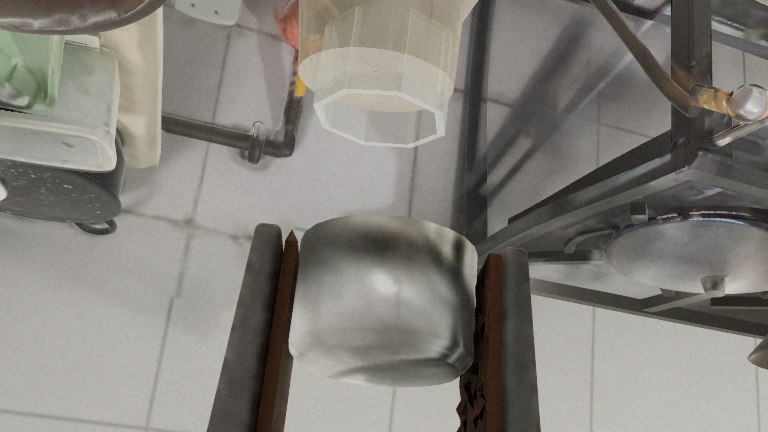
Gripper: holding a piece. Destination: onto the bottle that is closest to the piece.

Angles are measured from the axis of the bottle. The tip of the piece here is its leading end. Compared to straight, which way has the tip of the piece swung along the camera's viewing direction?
Away from the camera

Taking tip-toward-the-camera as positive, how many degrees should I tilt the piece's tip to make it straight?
7 degrees

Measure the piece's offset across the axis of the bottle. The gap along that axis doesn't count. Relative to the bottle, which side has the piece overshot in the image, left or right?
Right
